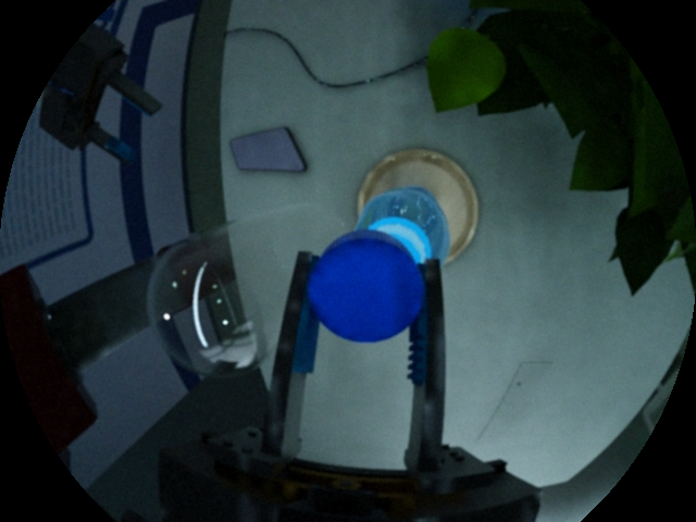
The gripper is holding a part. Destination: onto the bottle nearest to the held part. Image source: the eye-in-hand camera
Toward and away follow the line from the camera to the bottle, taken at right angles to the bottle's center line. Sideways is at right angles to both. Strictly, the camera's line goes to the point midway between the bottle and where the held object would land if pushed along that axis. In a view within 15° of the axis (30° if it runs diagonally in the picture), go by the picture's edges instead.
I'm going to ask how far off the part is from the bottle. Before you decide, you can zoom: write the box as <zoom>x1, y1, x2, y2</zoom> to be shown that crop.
<zoom>300, 140, 490, 330</zoom>
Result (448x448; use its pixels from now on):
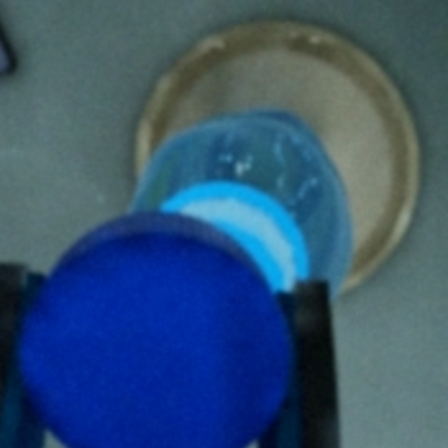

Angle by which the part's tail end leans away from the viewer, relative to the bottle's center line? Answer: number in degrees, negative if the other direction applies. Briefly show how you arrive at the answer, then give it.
Leading end at (158, 321)
20 mm back along its center line: (154, 372)
If it were straight, that would be at (124, 373)
The difference has a component of 13.3 px toward the viewer
At about 5.78 px/mm, that's 13.3 / 5.78 = 2.3 mm
Its tail end leans asin(2.3 / 20) = 7° that way, so its leading end points away from the viewer
Answer: -7

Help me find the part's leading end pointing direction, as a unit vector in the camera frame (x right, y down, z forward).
[0.10, -0.31, 0.94]

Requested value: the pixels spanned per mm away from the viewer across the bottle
4.4

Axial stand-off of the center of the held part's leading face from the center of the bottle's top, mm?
20.8 mm

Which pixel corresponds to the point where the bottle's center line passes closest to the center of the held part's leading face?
(190, 335)

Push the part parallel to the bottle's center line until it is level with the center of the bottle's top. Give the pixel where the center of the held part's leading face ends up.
(182, 284)

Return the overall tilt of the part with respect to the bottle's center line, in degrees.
13°
